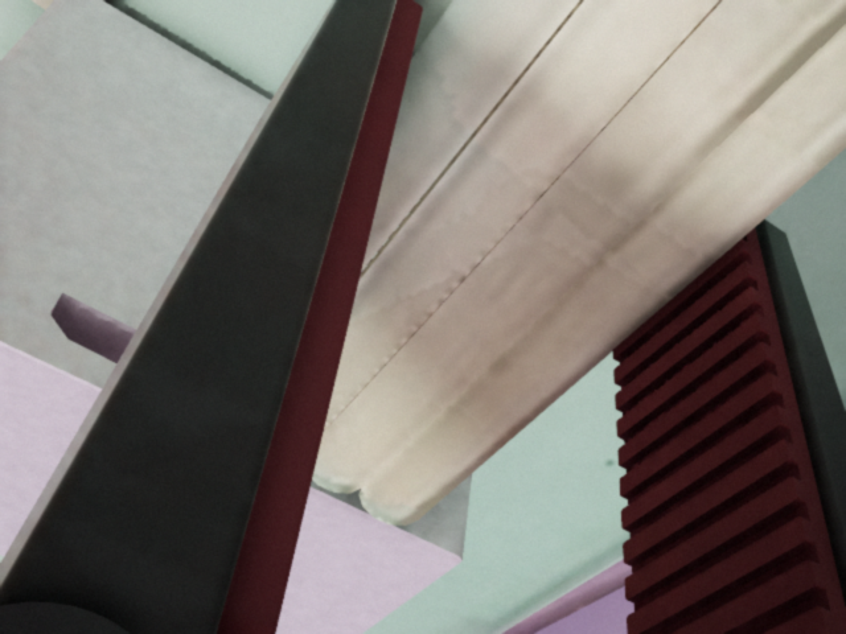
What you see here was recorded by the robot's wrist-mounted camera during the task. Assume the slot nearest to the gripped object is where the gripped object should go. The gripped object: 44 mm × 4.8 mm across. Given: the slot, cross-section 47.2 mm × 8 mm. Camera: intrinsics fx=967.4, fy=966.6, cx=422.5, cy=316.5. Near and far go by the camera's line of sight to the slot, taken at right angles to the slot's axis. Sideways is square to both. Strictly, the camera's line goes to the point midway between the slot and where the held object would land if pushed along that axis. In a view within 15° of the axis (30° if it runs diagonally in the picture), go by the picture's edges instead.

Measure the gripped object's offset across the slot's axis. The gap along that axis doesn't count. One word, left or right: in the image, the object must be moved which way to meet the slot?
left

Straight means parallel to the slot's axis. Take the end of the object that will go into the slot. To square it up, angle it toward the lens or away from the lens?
Away from the lens

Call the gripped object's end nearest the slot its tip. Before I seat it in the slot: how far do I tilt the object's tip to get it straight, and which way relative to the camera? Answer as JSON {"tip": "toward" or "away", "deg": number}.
{"tip": "away", "deg": 2}

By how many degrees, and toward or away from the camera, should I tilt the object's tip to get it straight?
2 degrees, away from the camera.

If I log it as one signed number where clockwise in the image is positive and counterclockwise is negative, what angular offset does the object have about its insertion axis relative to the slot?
10°

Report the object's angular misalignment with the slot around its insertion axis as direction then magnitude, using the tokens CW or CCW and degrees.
CW 10

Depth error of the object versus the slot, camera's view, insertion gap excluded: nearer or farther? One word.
nearer

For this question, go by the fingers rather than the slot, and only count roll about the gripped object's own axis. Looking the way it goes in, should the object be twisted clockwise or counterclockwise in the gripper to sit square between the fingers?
It should be twisted counterclockwise in the gripper.
